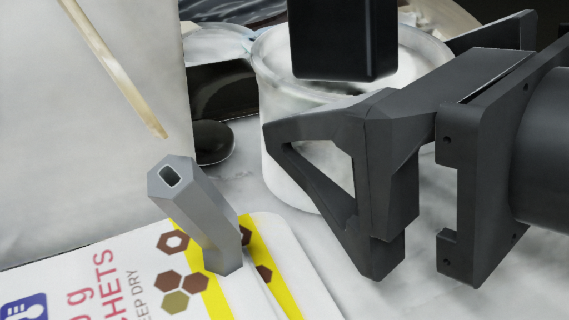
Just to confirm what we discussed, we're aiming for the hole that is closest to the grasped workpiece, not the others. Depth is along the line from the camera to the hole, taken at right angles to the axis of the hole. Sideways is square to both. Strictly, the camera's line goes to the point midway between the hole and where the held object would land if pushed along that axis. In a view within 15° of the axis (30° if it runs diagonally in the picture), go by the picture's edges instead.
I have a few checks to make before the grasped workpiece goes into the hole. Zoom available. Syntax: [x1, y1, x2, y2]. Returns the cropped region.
[100, 50, 240, 190]
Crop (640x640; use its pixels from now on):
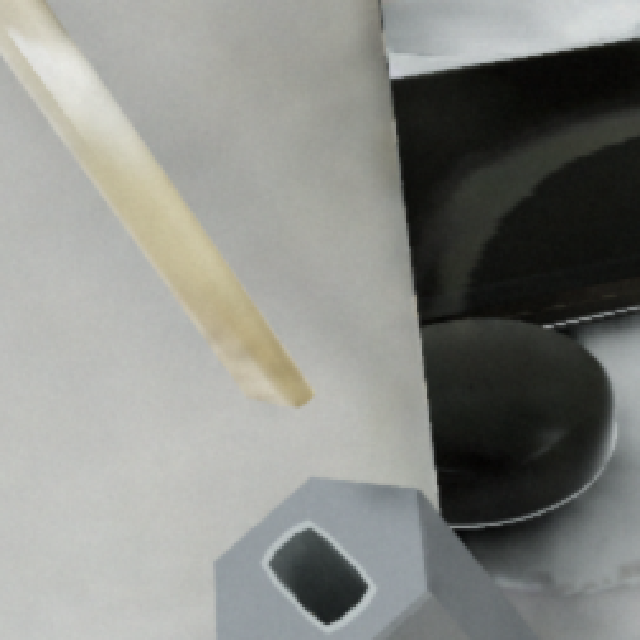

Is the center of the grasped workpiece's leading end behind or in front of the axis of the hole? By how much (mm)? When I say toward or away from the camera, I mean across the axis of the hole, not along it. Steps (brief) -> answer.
Leading end at (280, 394), hole at (317, 575)
Gap along the axis ≈ 12.7 mm
Pushed straight in, it lands at (372, 504)
Its miss has a component of 20.1 px away from the viewer
Scale that way ≈ 10.62 px/mm
Offset = 20.1 / 10.62 = 1.9 mm
Answer: Behind, 1.9 mm

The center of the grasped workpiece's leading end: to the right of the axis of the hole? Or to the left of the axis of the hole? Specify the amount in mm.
Right, 5.8 mm

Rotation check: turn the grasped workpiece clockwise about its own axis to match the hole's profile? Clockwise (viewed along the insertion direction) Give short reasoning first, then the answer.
Across its leading end, its midline runs from (270, 403) to (290, 384)
Matched to the hole, that would run from (268, 402) to (292, 385)
So it's rolled about 17° anticlockwise
Answer: Yes

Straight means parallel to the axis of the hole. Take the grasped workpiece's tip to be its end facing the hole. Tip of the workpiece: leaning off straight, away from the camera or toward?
Toward

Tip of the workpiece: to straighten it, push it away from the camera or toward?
Away

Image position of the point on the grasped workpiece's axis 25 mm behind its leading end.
(48, 64)

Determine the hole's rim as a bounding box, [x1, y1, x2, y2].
[268, 528, 368, 624]

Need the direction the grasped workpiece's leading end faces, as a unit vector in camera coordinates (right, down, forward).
[0.37, 0.71, 0.60]

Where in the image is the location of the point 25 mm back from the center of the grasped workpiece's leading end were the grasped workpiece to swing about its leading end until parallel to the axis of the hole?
(54, 122)
